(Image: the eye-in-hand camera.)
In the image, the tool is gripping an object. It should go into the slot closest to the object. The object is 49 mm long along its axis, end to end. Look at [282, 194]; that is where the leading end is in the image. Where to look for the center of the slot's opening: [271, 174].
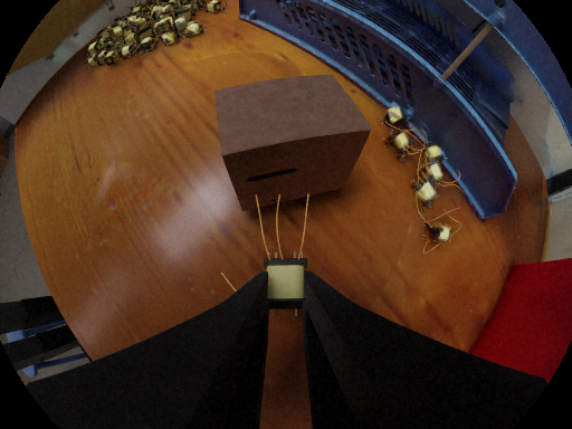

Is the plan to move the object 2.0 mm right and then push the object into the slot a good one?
No. That move goes the wrong way. Tilt the object's tail end 14.6° right, pivoting on its leading end. Shift the object 2.0 mm left. Then guide it straight in.
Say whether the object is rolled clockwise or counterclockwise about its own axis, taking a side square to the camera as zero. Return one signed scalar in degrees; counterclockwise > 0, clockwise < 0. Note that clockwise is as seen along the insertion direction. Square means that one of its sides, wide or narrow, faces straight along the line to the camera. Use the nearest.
1.7
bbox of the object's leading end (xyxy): [256, 193, 308, 195]
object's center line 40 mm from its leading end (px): [282, 293]
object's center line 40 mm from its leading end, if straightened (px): [310, 289]
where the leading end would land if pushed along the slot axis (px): [276, 173]
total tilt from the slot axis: 14.6°
